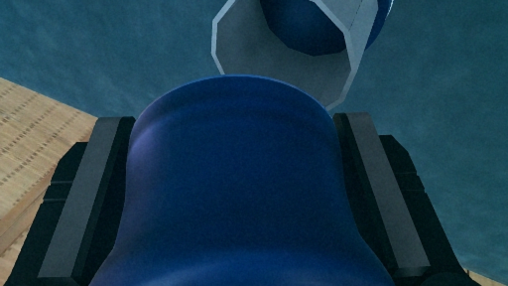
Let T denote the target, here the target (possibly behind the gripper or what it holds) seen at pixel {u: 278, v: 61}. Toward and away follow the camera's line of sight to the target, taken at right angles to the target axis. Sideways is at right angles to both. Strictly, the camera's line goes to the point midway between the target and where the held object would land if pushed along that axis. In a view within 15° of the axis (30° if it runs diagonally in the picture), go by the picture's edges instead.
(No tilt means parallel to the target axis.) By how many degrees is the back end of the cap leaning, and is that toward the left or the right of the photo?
24°, toward the right.
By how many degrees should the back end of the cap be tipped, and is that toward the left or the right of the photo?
24°, toward the left.
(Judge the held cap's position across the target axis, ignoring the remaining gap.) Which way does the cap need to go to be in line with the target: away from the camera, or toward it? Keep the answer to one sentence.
It needs to go toward the camera.
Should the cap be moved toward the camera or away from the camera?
toward the camera
